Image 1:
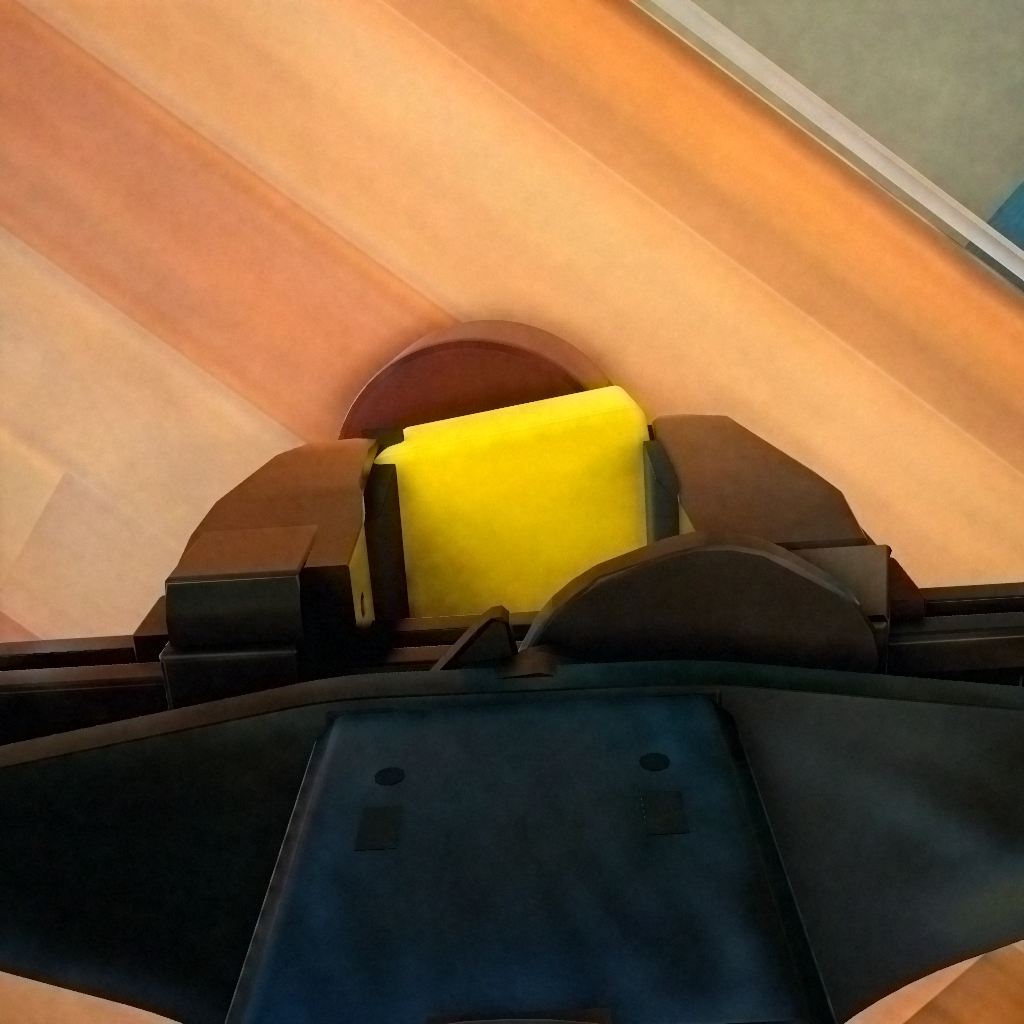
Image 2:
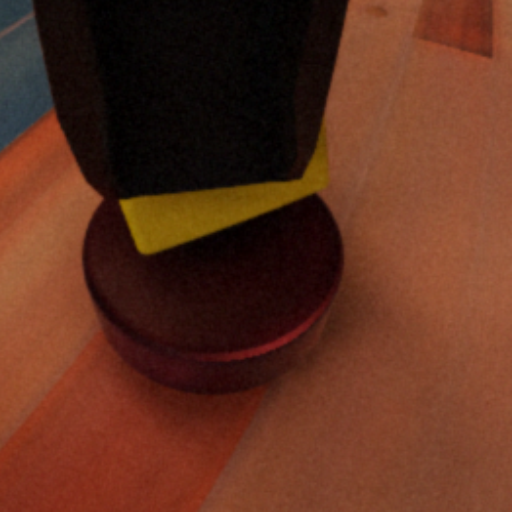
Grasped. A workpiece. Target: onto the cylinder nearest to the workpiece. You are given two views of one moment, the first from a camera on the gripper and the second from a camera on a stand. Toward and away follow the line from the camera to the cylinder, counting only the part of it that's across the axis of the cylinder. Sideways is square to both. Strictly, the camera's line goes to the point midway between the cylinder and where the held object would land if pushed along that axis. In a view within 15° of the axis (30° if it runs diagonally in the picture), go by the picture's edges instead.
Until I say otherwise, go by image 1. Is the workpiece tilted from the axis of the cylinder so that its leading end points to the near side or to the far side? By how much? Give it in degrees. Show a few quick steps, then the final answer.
If it were straight, the workpiece would be seen about 22° from end-on
It's seen about 10° from end-on
Its tail end leans 22 - 10 = 12° to the near side, so its leading end points to the far side
So: 12° to the far side
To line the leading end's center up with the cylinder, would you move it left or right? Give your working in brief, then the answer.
Leading end at (532, 513), cylinder at (476, 492)
Gap along the axis ≈ 6.7 mm
Pushed straight on, it lands at (540, 496)
Its miss has a component of 58.0 px right
Scale that way ≈ 7.28 px/mm
Offset = 58.0 / 7.28 = 8.0 mm
So: Left
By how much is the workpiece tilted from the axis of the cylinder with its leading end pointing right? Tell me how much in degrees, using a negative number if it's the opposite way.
-3
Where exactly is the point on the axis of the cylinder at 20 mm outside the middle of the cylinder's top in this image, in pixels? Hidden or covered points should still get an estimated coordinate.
(443, 544)
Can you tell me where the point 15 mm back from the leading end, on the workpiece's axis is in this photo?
(532, 535)
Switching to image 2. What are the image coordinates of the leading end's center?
(208, 168)
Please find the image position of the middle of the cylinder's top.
(213, 237)
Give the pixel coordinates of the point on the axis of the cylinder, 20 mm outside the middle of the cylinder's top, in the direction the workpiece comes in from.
(215, 146)
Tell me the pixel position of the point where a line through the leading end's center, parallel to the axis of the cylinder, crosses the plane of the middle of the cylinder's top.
(208, 196)
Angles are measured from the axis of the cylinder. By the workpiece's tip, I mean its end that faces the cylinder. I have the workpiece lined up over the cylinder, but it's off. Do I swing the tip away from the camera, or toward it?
Away from the camera.
